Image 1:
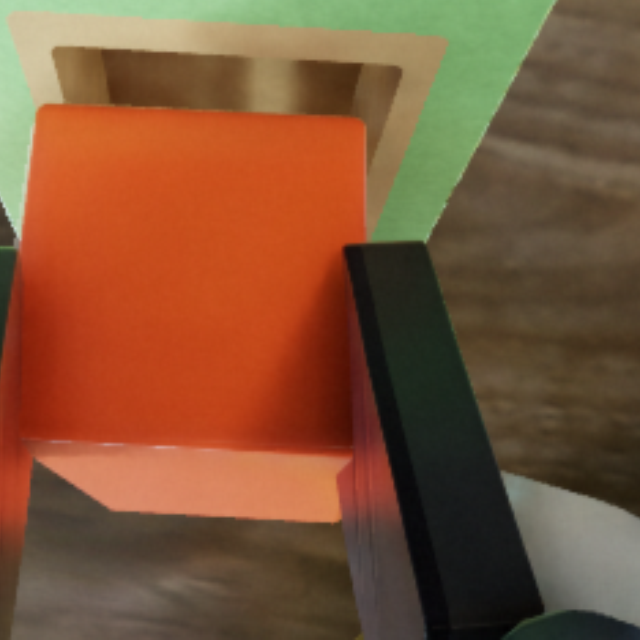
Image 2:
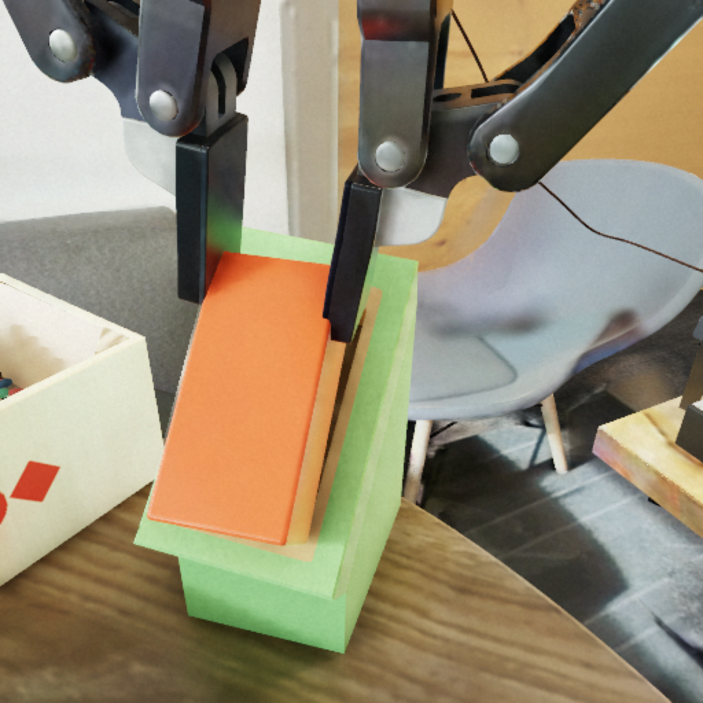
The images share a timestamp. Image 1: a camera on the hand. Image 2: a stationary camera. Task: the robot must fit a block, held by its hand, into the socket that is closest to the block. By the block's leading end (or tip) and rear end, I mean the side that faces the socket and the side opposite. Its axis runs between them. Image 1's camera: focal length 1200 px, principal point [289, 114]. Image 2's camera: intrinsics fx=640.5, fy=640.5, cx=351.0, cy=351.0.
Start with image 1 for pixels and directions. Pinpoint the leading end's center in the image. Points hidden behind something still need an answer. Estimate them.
[221, 215]

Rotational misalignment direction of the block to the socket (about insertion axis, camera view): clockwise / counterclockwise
counterclockwise

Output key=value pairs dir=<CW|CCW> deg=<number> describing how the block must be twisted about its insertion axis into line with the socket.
dir=CW deg=4

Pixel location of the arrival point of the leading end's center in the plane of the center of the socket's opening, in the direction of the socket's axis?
[223, 190]

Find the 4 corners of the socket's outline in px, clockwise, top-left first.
[48, 44], [405, 65], [337, 266], [105, 254]

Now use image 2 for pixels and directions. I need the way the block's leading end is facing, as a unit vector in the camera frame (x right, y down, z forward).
[0.11, 0.29, 0.95]

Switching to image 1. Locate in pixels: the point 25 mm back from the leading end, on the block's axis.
[202, 448]

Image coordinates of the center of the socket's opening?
[224, 179]

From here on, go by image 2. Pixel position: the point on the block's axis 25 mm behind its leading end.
[249, 389]

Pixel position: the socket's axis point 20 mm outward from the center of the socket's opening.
[264, 382]

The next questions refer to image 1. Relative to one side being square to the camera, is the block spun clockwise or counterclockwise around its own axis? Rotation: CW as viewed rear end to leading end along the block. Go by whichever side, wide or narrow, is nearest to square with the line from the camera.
Counterclockwise

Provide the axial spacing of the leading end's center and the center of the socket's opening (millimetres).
2.9 mm

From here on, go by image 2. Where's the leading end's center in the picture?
[275, 412]

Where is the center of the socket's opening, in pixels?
[281, 401]

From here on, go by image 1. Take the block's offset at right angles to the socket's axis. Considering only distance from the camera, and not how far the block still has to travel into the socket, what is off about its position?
It is too far from the camera

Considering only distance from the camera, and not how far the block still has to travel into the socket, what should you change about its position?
Move it closer to the camera

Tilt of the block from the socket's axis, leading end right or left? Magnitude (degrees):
Right, 1 degree

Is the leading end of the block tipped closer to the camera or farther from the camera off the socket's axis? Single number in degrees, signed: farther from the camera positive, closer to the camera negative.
0

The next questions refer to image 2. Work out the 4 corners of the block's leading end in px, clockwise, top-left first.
[246, 295], [353, 310], [307, 545], [190, 522]

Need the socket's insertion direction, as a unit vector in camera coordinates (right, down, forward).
[0.09, 0.29, 0.95]

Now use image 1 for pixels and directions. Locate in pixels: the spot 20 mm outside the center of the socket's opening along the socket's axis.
[213, 363]

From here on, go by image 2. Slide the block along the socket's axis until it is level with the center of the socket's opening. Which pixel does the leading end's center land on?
[277, 415]

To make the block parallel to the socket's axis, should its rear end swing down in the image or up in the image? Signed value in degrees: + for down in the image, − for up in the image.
0
